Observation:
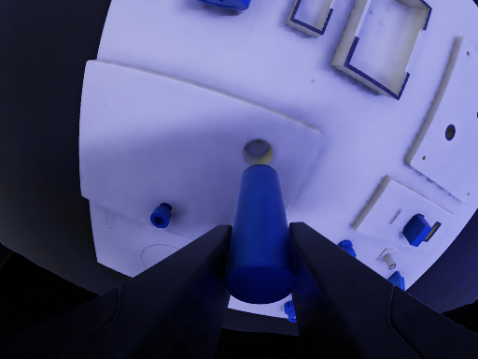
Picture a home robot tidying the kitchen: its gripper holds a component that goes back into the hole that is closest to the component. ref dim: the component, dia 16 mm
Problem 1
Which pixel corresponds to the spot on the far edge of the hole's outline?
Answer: (258, 167)

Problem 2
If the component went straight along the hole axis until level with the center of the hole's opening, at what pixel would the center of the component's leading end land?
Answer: (258, 149)

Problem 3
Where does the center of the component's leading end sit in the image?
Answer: (259, 181)

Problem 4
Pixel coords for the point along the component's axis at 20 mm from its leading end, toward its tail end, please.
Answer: (260, 210)

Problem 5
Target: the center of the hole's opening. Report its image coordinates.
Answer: (257, 153)

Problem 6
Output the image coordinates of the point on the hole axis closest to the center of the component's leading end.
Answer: (258, 187)

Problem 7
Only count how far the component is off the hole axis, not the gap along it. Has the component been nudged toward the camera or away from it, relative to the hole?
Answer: Toward it

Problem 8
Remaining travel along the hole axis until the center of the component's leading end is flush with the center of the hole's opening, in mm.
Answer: 36.8 mm

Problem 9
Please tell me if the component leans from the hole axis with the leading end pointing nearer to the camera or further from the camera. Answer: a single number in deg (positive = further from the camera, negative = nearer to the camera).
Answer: 2

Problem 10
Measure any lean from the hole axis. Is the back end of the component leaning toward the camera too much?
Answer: Yes

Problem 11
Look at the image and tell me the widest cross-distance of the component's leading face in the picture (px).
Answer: 40

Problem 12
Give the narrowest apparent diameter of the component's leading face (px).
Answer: 35

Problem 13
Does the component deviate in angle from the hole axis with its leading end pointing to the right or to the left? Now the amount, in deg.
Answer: 0 degrees
